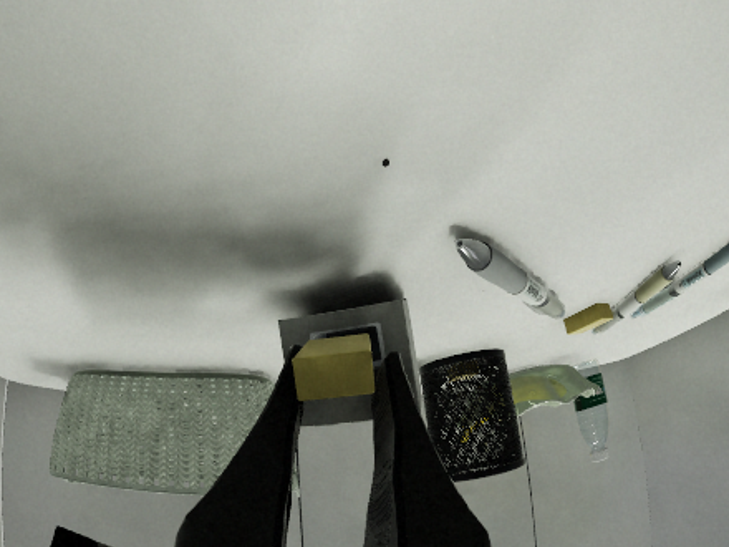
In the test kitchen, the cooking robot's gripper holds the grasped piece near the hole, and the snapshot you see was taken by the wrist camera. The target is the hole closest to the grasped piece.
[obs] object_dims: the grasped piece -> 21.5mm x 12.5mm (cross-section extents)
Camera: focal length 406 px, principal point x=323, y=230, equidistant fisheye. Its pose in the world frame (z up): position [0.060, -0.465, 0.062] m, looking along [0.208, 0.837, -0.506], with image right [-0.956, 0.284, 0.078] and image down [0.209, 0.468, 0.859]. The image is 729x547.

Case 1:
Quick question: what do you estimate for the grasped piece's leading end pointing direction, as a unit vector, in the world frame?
[0.14, 0.91, -0.40]

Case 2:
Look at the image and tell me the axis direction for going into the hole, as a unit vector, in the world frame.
[0.00, 0.95, -0.30]

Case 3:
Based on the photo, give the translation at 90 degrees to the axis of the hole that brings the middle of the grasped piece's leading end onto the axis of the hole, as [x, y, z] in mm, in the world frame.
[-0.6, 0.0, -0.1]

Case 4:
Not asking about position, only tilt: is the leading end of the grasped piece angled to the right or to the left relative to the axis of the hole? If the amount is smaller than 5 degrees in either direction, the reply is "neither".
left

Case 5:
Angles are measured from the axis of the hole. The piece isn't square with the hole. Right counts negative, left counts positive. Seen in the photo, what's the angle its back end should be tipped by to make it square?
9°

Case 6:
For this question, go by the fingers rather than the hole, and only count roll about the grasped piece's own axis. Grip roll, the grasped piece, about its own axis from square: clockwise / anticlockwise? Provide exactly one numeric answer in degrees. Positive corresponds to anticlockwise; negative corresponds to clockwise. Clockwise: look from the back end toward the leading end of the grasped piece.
12

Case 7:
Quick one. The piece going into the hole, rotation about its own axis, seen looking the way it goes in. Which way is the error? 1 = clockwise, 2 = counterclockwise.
1

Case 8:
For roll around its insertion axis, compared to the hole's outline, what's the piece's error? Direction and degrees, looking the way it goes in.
Clockwise 3°

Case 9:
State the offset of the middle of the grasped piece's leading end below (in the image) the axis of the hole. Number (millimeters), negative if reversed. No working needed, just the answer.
0.2

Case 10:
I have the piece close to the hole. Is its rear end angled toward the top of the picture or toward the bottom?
Bottom

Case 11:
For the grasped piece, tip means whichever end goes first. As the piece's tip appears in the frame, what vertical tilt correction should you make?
Tip tilted down
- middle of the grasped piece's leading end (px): x=340, y=353
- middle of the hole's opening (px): x=347, y=350
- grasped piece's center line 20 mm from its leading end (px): x=336, y=366
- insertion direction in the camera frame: [0.25, 0.19, 0.95]
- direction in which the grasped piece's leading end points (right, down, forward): [0.09, 0.11, 0.99]

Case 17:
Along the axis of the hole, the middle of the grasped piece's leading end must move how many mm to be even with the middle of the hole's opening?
Can't tell exactly when looking along the axis: roughly 4 to 20 mm. A side view would settle it.
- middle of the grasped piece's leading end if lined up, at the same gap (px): x=341, y=353
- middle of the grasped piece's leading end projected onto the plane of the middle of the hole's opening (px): x=345, y=351
